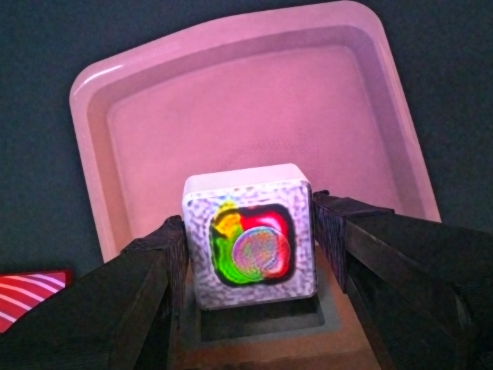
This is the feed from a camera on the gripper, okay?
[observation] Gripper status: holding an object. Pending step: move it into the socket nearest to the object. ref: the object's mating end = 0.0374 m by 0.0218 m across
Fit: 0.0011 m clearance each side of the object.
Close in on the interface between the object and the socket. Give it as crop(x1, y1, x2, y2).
crop(130, 120, 380, 370)
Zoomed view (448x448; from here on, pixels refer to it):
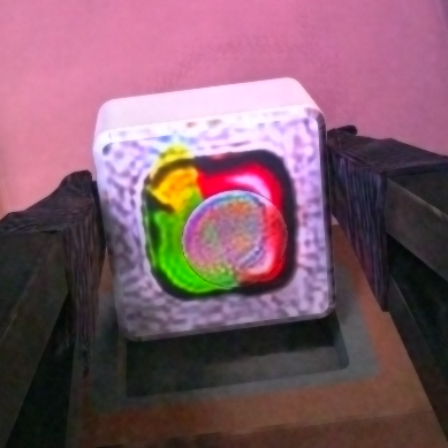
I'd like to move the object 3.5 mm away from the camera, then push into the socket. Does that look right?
No. That move goes the wrong way. Tilt the object's tail end 16° toward the camera, pivoting on its leading end. Shift the object 3.5 mm toward the camera. Then slide it straight in.
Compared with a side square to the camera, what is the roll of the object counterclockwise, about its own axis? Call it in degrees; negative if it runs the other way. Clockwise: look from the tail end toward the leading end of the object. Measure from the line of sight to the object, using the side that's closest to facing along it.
3
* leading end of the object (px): (225, 305)
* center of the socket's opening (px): (228, 332)
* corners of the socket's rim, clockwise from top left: (118, 300), (325, 274), (352, 369), (117, 399)
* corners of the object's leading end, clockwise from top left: (125, 291), (313, 268), (336, 320), (124, 347)
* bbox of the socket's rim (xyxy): [117, 274, 352, 399]
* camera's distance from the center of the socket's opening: 16.4 cm
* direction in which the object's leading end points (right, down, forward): [0.10, 0.96, 0.26]
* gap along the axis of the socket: 3.4 mm
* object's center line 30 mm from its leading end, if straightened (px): (209, 168)
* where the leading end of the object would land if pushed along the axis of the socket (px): (226, 319)
